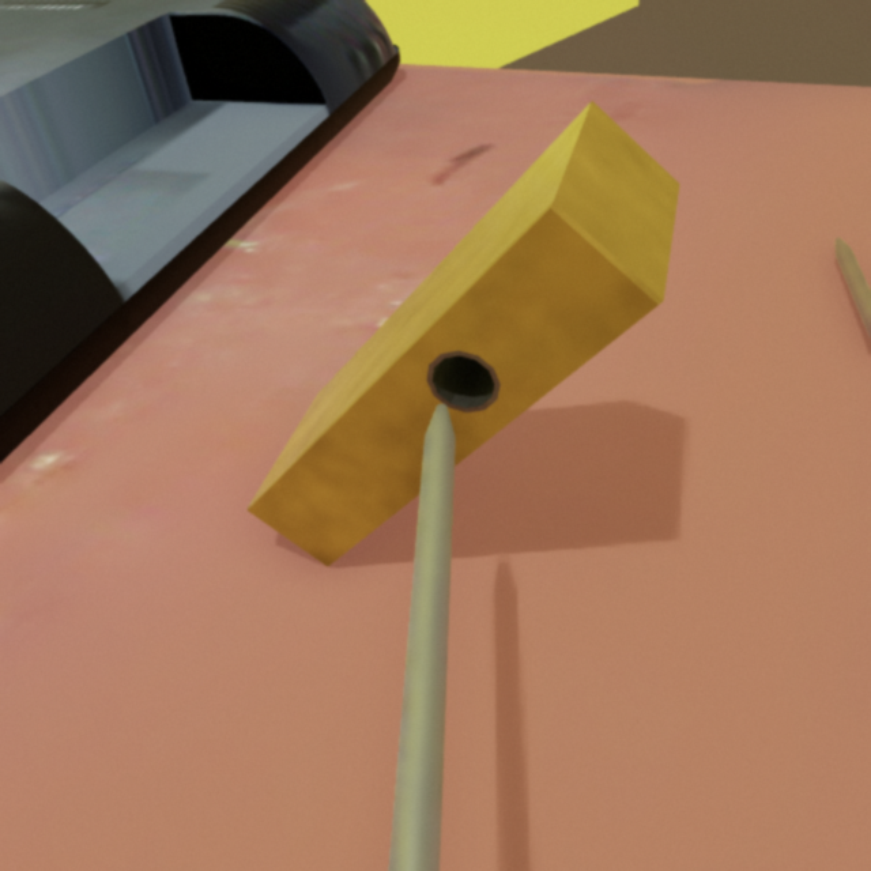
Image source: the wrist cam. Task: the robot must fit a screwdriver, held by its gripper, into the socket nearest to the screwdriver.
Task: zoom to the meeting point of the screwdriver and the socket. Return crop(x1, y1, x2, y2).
crop(350, 340, 550, 540)
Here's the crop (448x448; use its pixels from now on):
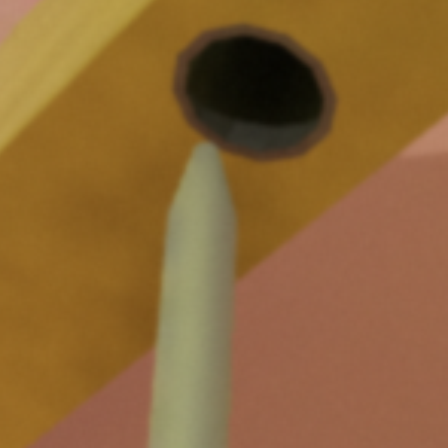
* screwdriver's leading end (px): [206, 152]
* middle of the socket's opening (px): [253, 94]
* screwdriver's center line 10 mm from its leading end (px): [199, 253]
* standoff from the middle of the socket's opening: 5.6 mm
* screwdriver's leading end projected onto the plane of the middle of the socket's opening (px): [229, 99]

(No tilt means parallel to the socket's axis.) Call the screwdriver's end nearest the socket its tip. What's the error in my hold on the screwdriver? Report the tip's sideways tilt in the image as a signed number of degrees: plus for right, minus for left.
-11°

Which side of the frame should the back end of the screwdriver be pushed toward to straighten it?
Left

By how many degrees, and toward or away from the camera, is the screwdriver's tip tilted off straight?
7 degrees, away from the camera.

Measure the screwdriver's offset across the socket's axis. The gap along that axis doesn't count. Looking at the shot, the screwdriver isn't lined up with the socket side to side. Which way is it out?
Left

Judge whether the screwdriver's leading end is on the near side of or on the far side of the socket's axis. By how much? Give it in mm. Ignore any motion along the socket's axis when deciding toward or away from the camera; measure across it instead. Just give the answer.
1.1 mm to the far side

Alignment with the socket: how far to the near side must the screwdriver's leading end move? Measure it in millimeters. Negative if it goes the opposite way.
1.1
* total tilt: 13 deg
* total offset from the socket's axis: 1.8 mm
